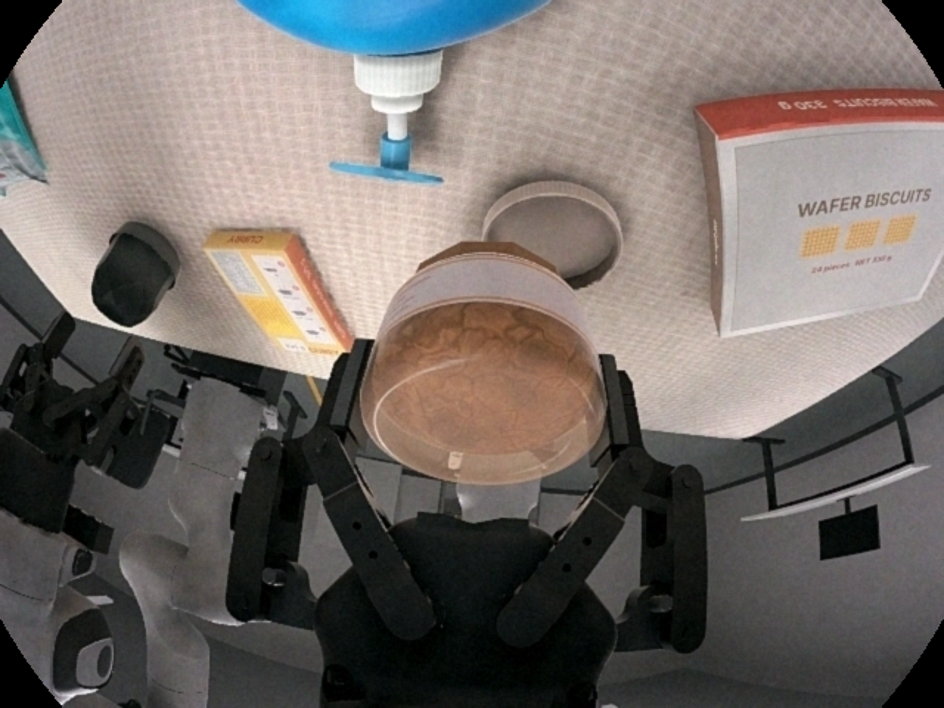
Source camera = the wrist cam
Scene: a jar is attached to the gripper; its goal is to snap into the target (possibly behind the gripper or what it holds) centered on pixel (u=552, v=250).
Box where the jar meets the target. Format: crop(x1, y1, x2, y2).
crop(210, 0, 780, 570)
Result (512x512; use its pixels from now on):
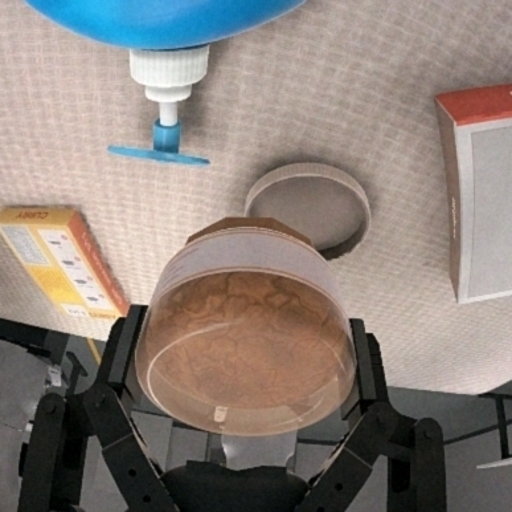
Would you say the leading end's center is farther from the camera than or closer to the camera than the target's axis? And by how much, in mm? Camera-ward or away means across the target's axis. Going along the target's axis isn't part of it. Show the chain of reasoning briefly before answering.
Leading end at (249, 284), target at (307, 225)
Gap along the axis ≈ 62.6 mm
Pushed straight in, it lands at (257, 201)
Its miss has a component of 22.4 px closer to the camera
Scale that way ≈ 1.17 px/mm
Offset = 22.4 / 1.17 = 19.1 mm
So: closer, 19.1 mm
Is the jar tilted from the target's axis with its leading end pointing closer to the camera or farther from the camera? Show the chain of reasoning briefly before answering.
If it were straight, the jar would be seen about 55° from end-on
It's seen about 39° from end-on
Its back end leans 55 - 39 = 16° closer to the camera, so its leading end points farther from the camera
So: farther
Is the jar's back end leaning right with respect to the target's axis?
yes
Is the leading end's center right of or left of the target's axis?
left
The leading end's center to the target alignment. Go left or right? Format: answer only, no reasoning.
right
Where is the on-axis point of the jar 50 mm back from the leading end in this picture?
(244, 366)
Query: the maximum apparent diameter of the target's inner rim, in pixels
118 px
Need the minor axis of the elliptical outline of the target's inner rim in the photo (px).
86 px
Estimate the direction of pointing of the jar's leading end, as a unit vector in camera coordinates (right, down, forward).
[0.06, -0.70, 0.71]
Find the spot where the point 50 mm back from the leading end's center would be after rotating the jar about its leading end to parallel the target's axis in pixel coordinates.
(238, 381)
